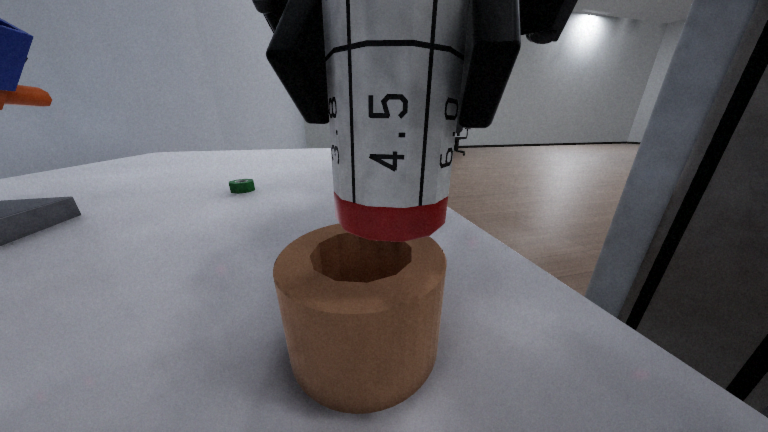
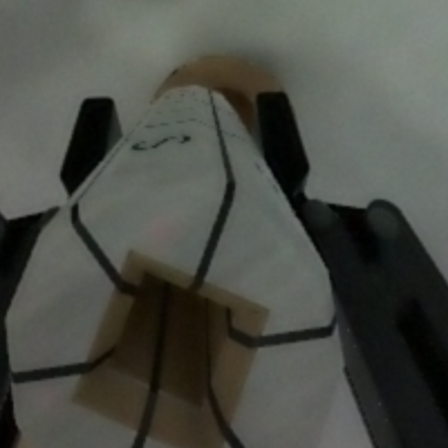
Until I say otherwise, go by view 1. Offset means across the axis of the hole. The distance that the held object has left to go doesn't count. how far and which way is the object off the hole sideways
8.9 mm right
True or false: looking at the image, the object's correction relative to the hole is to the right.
False
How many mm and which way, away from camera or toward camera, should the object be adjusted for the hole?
7.3 mm away from the camera.
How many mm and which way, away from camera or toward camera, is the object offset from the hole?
7.3 mm toward the camera.
